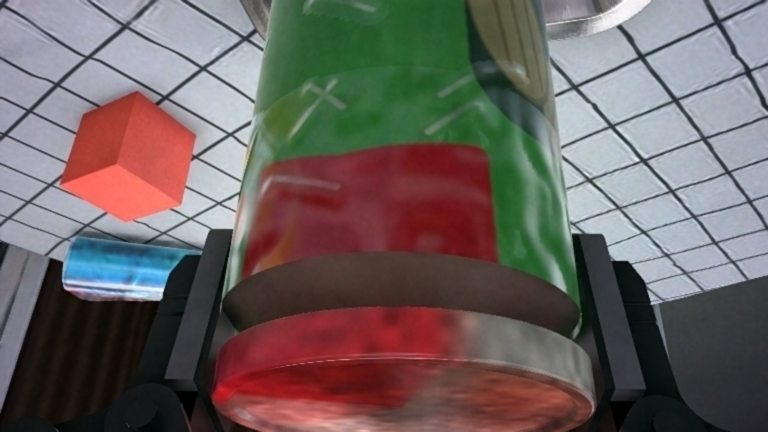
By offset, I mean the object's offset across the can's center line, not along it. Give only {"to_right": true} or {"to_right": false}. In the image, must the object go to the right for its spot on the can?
{"to_right": false}
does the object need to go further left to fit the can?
yes
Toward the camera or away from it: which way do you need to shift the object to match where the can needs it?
Toward
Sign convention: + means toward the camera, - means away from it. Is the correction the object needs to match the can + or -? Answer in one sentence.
The correction is +.
